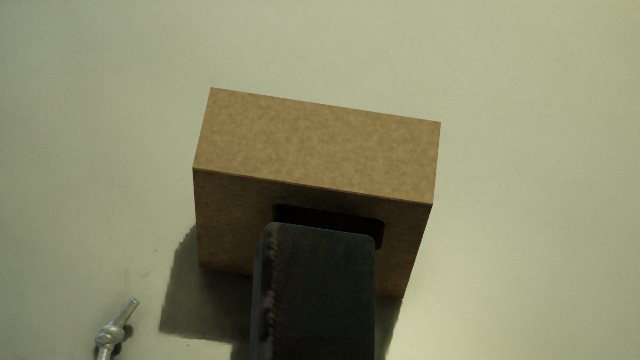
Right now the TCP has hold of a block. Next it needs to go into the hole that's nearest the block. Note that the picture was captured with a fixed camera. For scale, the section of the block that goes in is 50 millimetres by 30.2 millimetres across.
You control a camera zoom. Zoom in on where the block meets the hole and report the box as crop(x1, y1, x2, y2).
crop(160, 80, 440, 360)
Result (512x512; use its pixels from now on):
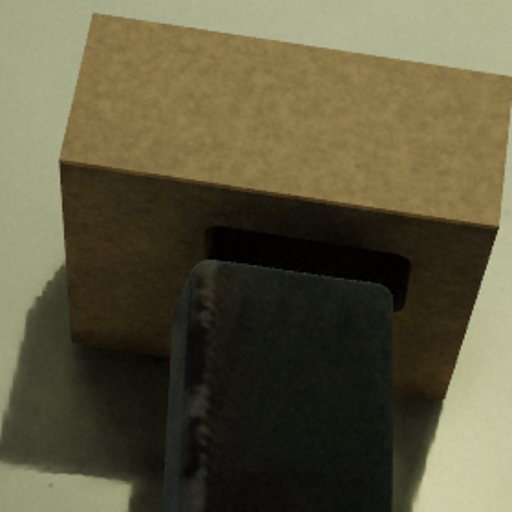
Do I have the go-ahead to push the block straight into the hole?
Not yet. Swing the block's rear end 7 degrees left and 4 degrees to the near side, pivoting on its leading end. Roll it 11 degrees counterclockwise, as seen from its rear end. Shift the block 5.0 mm right and 7.2 mm to the far side. Then guide it straight in.
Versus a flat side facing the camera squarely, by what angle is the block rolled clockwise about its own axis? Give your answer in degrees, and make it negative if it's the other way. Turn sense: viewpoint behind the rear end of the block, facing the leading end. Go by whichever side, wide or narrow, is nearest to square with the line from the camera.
+13
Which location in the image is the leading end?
(282, 288)
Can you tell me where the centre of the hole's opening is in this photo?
(306, 270)
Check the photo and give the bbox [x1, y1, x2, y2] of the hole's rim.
[201, 223, 416, 314]
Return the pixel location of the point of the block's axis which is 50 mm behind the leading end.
(276, 490)
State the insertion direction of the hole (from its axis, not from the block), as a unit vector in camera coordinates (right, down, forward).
[0.14, -0.85, 0.51]
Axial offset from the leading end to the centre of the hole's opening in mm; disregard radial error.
9.8 mm
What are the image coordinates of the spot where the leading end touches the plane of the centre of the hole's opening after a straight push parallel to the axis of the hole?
(287, 253)
